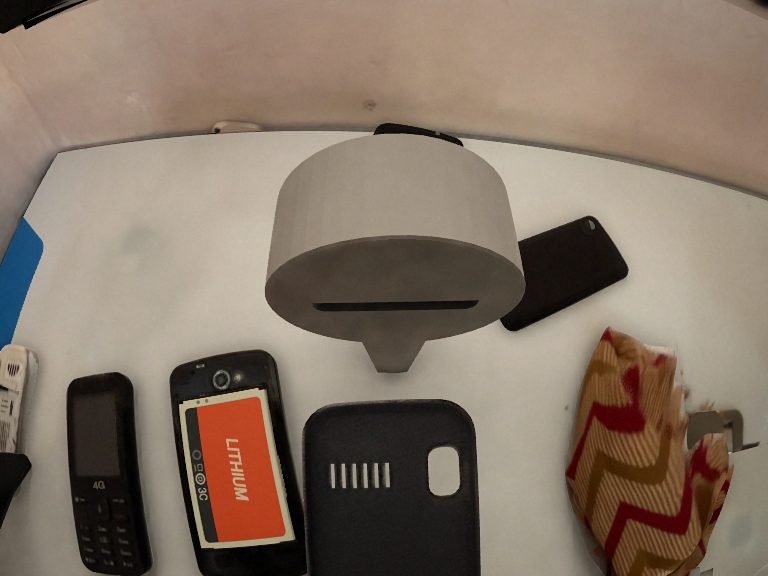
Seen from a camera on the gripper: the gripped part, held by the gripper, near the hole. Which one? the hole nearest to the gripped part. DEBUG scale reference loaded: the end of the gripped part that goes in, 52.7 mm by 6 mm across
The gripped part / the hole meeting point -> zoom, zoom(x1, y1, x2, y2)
zoom(210, 156, 630, 576)
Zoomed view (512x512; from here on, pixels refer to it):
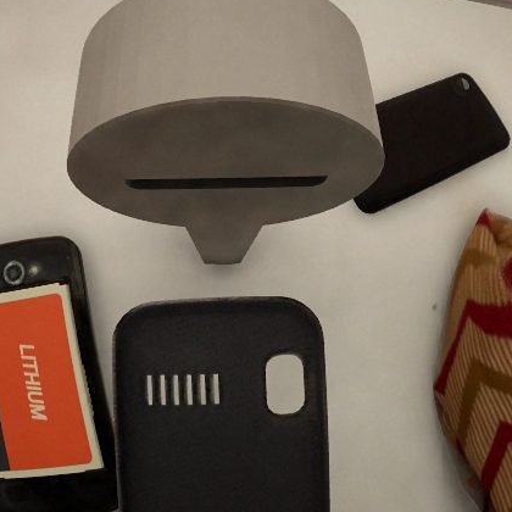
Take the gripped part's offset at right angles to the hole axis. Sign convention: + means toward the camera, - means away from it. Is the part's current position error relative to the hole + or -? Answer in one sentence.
The error is -.
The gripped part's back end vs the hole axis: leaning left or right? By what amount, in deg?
1° right
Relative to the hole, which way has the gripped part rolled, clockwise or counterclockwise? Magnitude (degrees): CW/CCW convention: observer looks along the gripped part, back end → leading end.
1° counterclockwise
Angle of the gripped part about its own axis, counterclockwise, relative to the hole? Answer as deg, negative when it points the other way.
1
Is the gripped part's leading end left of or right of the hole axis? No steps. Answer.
left
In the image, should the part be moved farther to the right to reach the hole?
Yes
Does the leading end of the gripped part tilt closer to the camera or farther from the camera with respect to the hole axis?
closer
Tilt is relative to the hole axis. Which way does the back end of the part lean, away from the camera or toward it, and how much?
Away from the camera, 5 degrees.
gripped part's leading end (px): (216, 297)
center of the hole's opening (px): (226, 183)
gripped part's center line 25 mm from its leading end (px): (219, 395)
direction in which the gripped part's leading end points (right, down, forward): [-0.04, -0.94, 0.34]
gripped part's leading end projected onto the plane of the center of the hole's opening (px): (214, 186)
